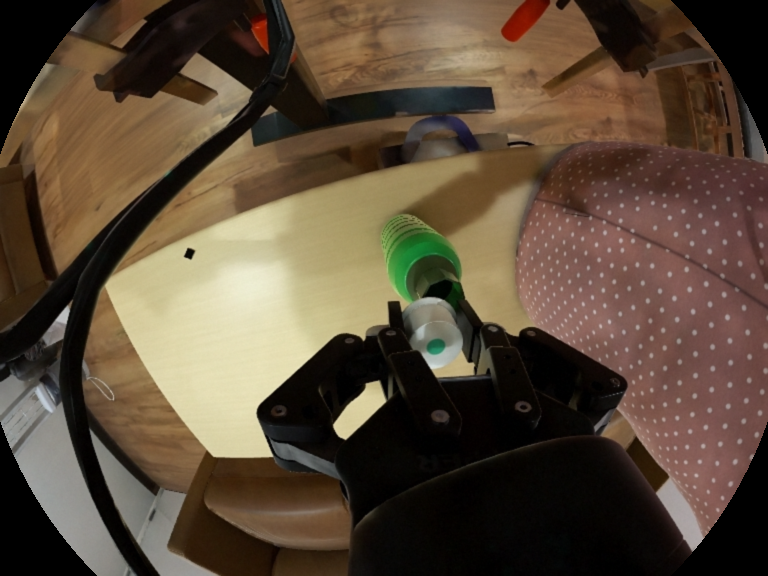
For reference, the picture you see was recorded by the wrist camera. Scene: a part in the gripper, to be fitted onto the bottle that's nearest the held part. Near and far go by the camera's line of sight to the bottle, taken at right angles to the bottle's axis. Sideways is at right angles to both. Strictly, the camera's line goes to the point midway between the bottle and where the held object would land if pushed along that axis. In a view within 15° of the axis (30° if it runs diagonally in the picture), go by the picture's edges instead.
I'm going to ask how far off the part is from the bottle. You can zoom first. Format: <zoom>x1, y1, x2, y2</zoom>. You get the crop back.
<zoom>340, 230, 510, 400</zoom>
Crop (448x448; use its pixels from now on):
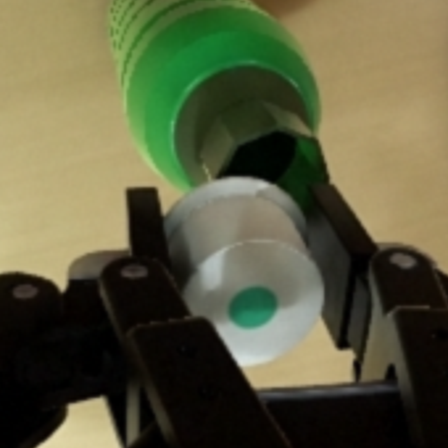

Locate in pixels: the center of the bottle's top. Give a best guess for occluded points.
(272, 183)

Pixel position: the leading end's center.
(230, 249)

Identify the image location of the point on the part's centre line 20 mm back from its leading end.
(249, 298)

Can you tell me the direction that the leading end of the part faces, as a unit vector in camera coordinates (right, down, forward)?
[-0.06, -0.38, 0.92]

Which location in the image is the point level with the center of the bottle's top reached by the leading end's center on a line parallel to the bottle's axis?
(218, 220)

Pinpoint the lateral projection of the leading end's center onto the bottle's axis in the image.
(289, 209)

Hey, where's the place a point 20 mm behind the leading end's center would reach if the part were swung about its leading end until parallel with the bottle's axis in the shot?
(249, 297)

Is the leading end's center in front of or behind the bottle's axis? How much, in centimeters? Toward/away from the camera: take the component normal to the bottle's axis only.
Behind, 0.21 cm

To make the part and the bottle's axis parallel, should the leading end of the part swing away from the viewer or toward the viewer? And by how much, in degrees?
Away, 1°
